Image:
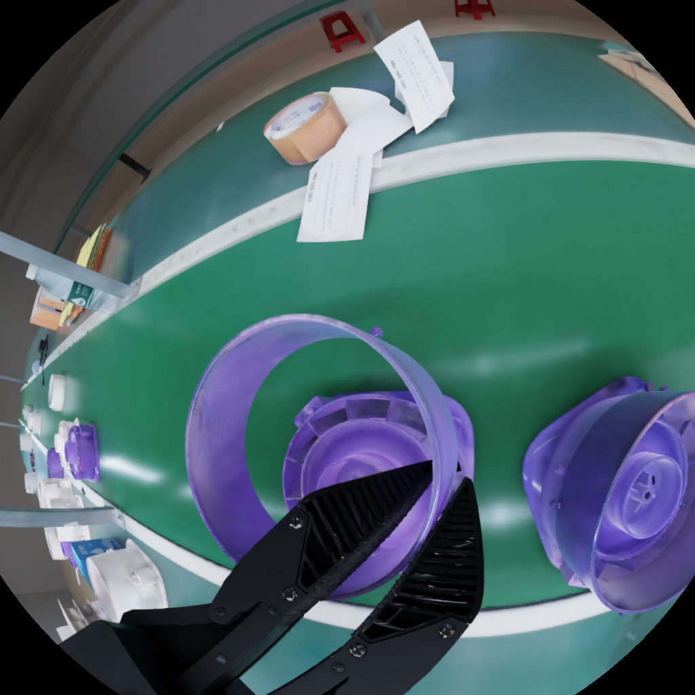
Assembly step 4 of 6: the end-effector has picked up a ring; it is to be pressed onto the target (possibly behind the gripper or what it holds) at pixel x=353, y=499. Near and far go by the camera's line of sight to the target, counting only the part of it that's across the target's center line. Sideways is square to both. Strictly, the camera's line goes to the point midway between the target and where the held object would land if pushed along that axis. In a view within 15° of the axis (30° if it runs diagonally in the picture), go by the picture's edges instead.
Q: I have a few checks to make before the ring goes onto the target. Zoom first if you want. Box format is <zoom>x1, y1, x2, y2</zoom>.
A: <zoom>180, 220, 580, 620</zoom>
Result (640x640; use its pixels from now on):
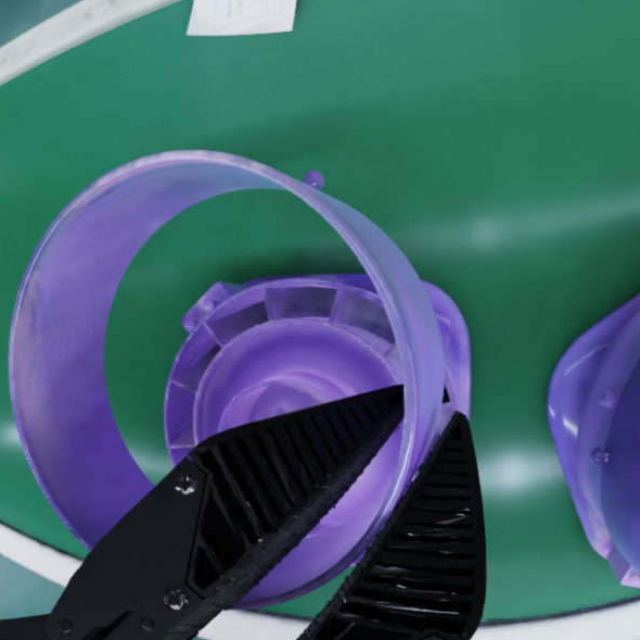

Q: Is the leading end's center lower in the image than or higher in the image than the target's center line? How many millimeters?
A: higher, 29 mm

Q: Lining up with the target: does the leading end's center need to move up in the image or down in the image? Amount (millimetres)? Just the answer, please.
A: down, 29 mm

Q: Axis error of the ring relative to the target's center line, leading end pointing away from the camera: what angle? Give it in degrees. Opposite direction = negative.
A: 0.2

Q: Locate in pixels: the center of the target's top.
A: [278, 446]

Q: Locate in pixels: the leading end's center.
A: [244, 371]

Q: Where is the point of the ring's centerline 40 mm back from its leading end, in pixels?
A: [176, 389]

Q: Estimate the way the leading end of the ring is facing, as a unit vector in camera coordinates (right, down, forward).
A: [0.38, 0.21, 0.90]

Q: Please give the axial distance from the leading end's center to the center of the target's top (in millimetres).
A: 16 mm

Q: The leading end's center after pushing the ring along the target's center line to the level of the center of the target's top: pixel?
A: [264, 366]
